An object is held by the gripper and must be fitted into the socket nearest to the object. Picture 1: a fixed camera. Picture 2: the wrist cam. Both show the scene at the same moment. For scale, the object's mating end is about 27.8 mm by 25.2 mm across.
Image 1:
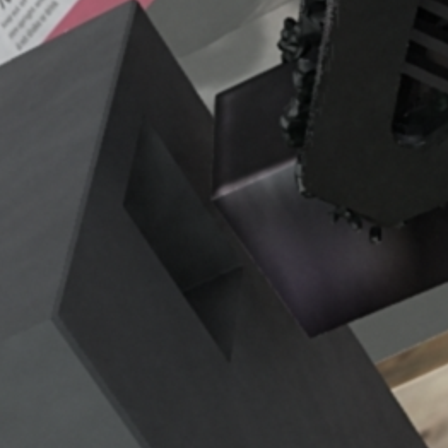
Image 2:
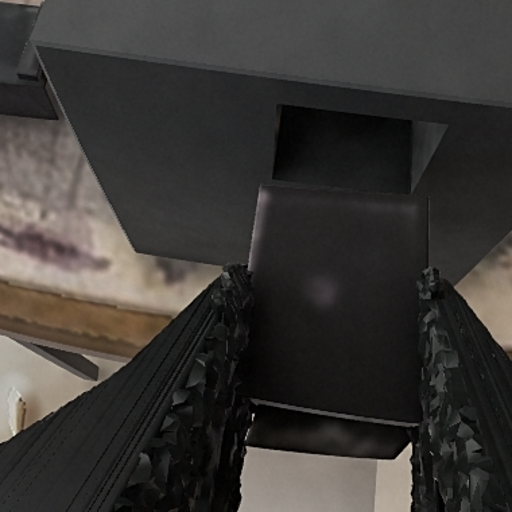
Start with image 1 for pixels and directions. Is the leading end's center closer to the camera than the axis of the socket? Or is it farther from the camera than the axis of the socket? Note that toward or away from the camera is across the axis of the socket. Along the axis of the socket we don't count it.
Farther

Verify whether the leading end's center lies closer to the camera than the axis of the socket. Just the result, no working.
No

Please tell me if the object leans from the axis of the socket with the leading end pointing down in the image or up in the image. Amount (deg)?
Up, 1°

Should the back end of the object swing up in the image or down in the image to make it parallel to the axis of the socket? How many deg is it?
Up, 1°

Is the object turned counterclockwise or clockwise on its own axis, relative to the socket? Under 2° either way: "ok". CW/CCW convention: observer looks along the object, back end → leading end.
Counterclockwise
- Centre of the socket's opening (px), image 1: (186, 236)
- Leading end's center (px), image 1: (260, 216)
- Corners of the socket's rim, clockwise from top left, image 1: (143, 113), (243, 264), (230, 364), (122, 205)
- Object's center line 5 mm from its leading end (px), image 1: (292, 202)
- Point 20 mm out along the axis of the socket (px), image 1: (310, 179)
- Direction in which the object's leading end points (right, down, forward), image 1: [-0.85, 0.39, 0.34]
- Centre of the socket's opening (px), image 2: (351, 155)
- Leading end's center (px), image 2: (345, 220)
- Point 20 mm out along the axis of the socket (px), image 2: (342, 270)
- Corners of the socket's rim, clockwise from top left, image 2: (276, 103), (448, 124), (410, 195), (271, 179)
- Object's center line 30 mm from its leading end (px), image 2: (328, 405)
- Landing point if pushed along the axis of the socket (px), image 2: (350, 160)
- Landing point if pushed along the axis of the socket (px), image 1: (193, 247)
